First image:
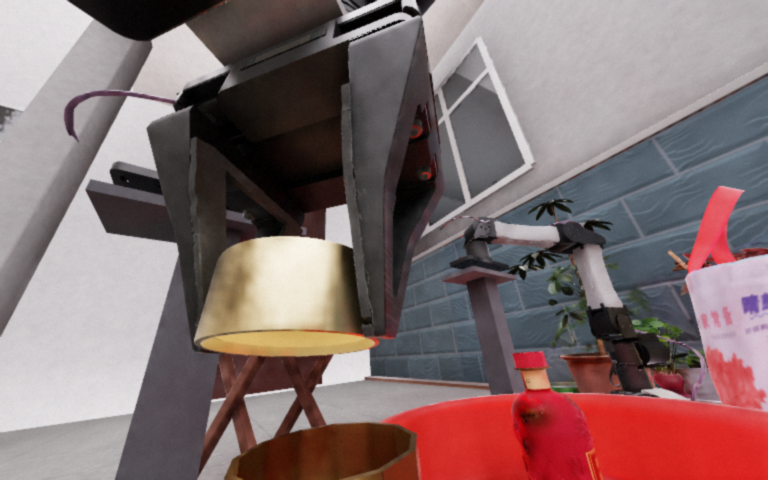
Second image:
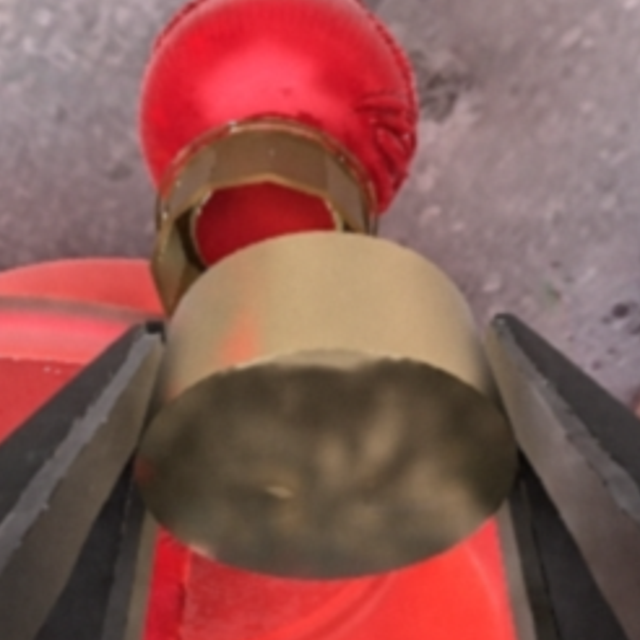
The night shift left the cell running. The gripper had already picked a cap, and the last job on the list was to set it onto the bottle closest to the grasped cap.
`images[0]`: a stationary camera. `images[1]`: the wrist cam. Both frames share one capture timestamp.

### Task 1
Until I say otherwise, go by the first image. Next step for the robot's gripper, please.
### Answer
Tilt the cap's back end 3° left and 6° toward the camera, pivoting on its leading end. Shift the cap 9.1 mm right and 5.3 mm toward the camera. Then push it straight on.
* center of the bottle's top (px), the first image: (329, 445)
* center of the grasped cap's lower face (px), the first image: (295, 347)
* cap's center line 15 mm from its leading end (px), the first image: (302, 295)
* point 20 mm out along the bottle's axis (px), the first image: (329, 351)
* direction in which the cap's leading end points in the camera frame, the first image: [0.05, 0.86, -0.51]
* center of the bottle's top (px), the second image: (262, 274)
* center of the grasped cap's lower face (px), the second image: (322, 350)
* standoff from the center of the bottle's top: 22.0 mm
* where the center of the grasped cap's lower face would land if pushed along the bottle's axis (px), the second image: (319, 271)
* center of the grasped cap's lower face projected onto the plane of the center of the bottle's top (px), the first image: (289, 445)
